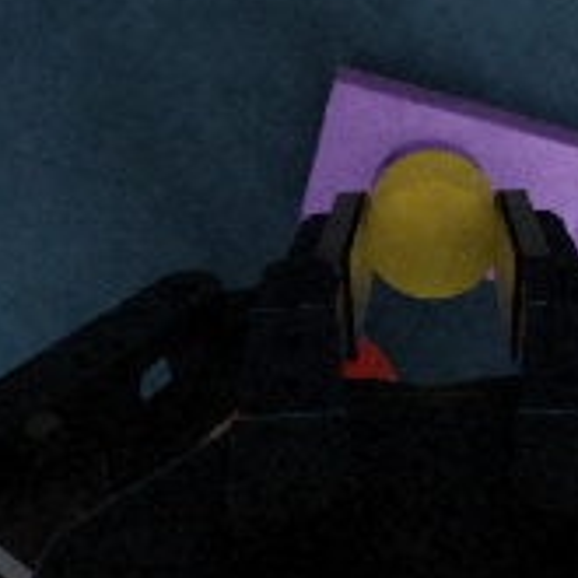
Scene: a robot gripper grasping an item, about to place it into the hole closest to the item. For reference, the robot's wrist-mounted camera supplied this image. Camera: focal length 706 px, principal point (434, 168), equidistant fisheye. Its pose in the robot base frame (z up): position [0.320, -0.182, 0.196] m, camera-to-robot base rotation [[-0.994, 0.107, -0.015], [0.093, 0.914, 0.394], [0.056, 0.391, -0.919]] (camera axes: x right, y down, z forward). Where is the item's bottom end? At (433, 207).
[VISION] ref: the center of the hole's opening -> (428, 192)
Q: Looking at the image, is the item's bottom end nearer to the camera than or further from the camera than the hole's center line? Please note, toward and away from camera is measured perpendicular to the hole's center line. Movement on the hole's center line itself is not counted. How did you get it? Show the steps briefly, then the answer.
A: Leading end at (433, 207), hole at (428, 192)
Gap along the axis ≈ 29.7 mm
Pushed straight in, it lands at (427, 160)
Its miss has a component of 31.9 px nearer to the camera
Scale that way ≈ 3.28 px/mm
Offset = 31.9 / 3.28 = 9.7 mm
Answer: nearer
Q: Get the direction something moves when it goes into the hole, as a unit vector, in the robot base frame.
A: [0.00, 0.00, -1.00]
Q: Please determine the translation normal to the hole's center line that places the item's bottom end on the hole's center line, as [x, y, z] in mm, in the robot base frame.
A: [0.7, 9.7, 0.0]
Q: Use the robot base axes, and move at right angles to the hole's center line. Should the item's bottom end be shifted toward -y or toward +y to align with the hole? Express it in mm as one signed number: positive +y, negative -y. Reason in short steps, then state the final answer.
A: Move to the right ≈ -0.8 mm, along [-1.00, -0.01, 0.00]
Move further from the camera ≈ 9.7 mm, along [-0.01, 1.00, 0.00]
y: -0.8 × -0.01 + 9.7 × 1.0 = 9.7 mm
Answer: 9.7
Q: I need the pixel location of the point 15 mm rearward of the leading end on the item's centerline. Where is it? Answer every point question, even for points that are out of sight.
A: (432, 236)
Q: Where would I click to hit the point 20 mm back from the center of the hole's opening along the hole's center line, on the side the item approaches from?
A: (432, 225)
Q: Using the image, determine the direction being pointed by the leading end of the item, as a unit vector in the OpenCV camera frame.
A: [0.01, -0.37, 0.93]
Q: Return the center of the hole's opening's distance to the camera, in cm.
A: 19.9 cm
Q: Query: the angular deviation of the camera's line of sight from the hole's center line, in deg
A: 25°
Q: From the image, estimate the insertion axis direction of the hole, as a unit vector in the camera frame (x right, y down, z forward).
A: [-0.06, -0.39, 0.92]
